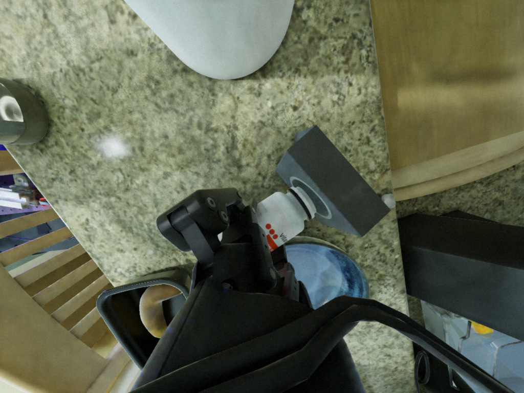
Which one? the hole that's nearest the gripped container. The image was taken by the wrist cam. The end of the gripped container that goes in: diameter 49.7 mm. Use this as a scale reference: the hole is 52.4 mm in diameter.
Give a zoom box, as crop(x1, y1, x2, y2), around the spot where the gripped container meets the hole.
crop(250, 150, 370, 270)
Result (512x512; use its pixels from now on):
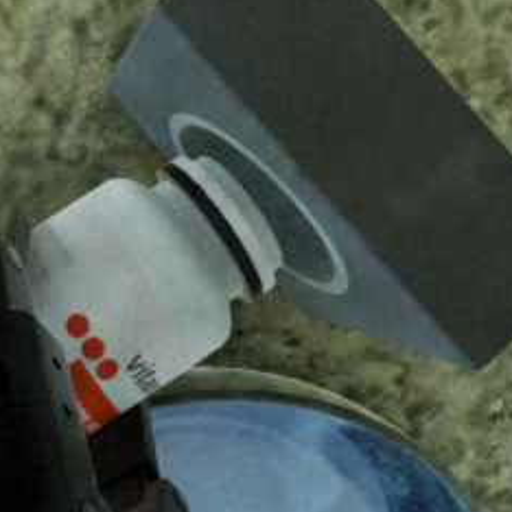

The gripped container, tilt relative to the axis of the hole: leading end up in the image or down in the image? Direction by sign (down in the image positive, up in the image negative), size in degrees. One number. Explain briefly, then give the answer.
Leading end at [239, 211]
50 mm back along its center line: [75, 319]
If it were straight, that would be at [92, 342]
The difference has a component of 28.3 px up in the image
At about 4.02 px/mm, that's 28.3 / 4.02 = 7.0 mm
Its back end leans asin(7.0 / 50) = 8° that way, so its leading end points down in the image
So: 8
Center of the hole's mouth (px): [251, 204]
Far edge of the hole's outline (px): [233, 220]
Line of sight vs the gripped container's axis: 77°
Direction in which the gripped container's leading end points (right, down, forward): [0.83, -0.55, 0.02]
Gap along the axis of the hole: 2.9 mm
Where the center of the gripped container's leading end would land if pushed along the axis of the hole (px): [247, 204]
